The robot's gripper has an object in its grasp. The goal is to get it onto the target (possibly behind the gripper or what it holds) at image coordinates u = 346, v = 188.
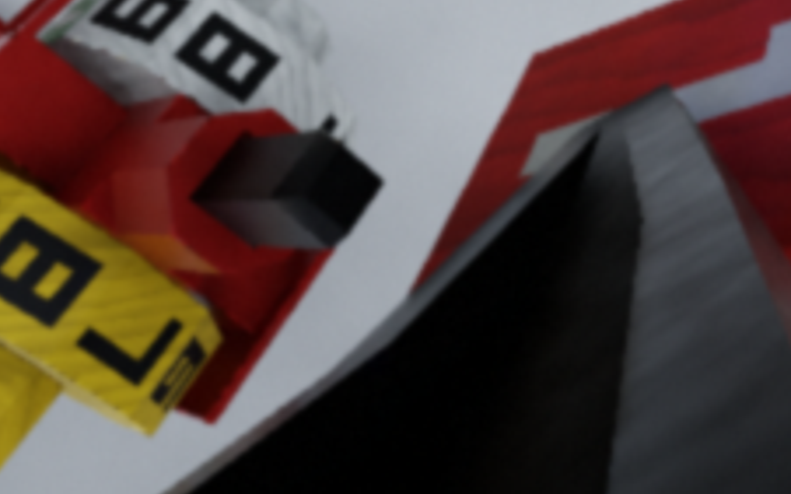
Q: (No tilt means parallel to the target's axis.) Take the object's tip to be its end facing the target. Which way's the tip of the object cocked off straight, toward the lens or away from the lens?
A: Toward

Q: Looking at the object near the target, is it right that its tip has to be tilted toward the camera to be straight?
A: No

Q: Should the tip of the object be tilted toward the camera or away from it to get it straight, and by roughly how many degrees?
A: Away from the camera, 10°

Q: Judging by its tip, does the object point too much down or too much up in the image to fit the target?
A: down

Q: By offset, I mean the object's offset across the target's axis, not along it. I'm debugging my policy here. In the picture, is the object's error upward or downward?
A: Downward

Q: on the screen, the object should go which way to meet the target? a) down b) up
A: b
